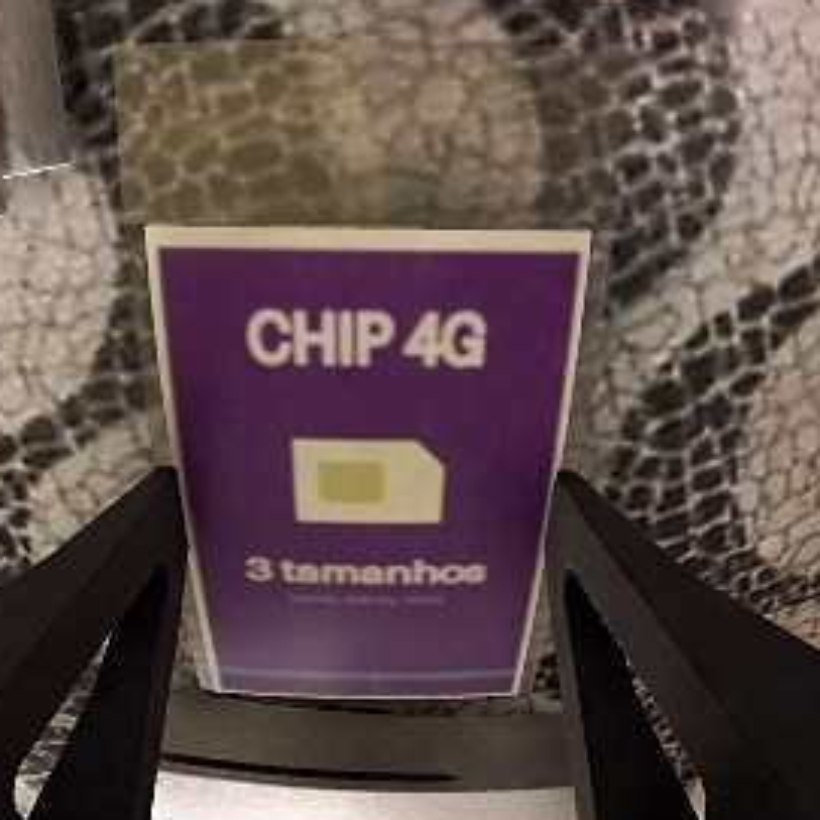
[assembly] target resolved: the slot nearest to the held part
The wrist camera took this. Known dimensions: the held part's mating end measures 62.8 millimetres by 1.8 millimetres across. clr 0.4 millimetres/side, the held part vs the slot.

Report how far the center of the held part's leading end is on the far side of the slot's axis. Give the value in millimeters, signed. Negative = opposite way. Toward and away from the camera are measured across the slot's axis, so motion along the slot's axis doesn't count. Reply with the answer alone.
3
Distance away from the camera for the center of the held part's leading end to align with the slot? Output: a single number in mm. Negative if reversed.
-3
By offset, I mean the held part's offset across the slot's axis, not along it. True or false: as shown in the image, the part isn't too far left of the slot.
True
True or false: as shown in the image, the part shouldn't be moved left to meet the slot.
False
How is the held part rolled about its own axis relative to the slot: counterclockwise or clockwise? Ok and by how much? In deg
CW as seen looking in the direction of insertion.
0.0°
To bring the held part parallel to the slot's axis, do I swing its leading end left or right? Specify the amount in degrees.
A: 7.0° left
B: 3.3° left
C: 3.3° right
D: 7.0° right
B
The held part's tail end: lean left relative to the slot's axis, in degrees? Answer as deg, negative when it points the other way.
3.3
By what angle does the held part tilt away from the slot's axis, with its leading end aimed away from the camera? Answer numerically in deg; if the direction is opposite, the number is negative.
8.0
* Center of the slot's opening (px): x=301, y=772
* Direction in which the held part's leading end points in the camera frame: [-0.02, 0.95, 0.31]
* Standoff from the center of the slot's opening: 22 mm
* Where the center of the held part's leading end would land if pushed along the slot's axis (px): x=360, y=763
